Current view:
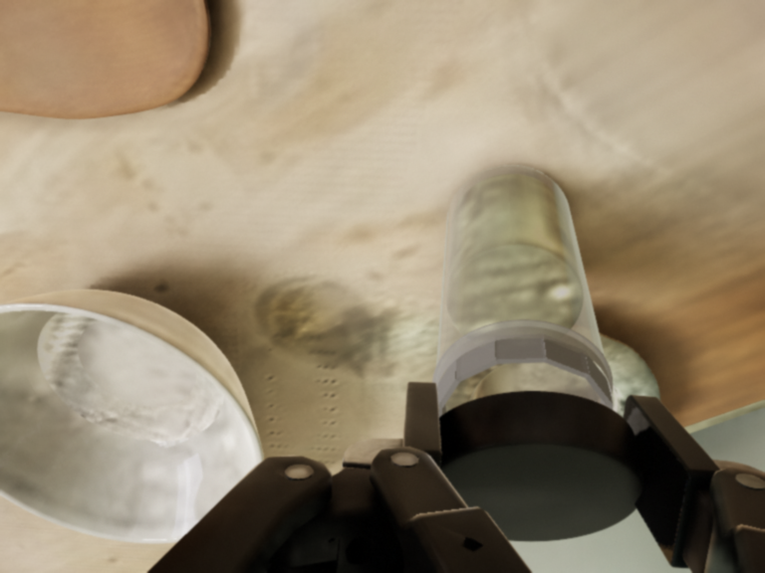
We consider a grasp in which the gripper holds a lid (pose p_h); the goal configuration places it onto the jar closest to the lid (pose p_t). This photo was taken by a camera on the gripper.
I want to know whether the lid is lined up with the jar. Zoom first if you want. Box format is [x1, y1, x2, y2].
[340, 243, 670, 573]
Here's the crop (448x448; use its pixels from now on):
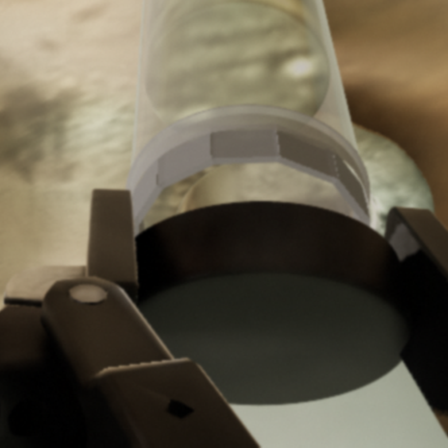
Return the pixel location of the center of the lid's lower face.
(252, 280)
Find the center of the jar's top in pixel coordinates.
(248, 245)
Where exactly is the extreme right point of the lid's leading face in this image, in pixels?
(400, 274)
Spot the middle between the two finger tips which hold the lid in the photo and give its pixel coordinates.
(250, 242)
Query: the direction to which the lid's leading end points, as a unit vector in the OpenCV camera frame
[0.07, -0.73, 0.68]
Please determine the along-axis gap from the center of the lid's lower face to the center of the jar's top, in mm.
8
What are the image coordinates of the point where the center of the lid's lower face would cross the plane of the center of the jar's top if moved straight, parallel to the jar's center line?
(249, 248)
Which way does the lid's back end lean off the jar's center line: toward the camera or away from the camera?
Away
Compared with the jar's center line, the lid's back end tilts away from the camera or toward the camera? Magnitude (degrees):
11.2 degrees away
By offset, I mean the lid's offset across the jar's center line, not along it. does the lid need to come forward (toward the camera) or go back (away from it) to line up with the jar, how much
forward, 1 mm
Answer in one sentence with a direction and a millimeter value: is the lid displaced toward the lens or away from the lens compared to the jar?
It is displaced 1 mm away from the lens.
